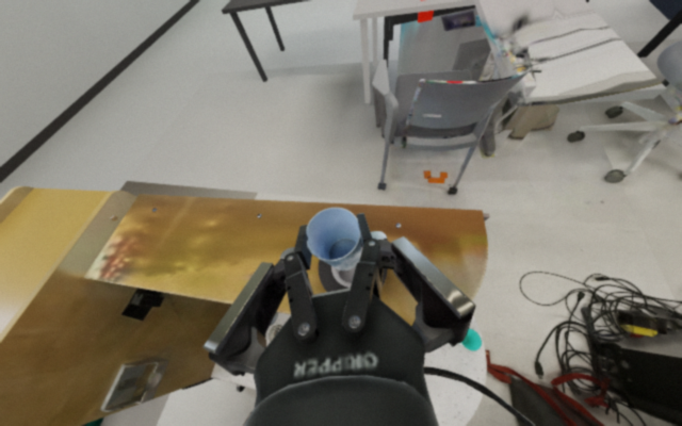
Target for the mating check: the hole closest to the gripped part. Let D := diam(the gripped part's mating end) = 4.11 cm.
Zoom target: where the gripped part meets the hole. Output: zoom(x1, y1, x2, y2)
zoom(290, 200, 400, 310)
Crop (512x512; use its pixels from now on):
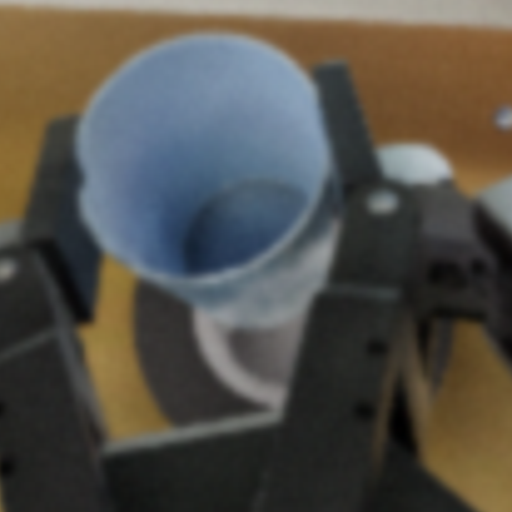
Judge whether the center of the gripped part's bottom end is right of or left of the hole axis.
Left
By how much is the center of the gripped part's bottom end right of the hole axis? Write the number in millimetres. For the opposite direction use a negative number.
-4
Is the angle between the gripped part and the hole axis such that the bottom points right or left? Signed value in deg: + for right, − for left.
1
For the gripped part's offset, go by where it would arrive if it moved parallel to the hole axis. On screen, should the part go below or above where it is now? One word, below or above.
below
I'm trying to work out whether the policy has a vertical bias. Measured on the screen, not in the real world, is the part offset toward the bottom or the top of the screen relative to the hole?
Top
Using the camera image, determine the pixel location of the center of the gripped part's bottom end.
[256, 250]
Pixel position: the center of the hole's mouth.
[288, 303]
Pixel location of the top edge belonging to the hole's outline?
[287, 227]
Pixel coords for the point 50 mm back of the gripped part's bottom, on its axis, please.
[215, 178]
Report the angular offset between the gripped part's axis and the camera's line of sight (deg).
19 degrees
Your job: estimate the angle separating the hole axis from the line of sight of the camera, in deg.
14 degrees
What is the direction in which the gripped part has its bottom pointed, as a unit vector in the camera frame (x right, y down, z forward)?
[0.18, 0.46, 0.87]
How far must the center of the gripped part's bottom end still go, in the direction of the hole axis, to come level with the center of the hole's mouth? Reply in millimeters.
Unclear from nearly end-on: about 12 to 38 mm. A look from the side would settle it.
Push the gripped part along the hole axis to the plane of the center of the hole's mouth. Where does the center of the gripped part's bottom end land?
[272, 278]
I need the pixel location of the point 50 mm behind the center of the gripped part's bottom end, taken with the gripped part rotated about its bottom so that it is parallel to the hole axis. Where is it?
[219, 181]
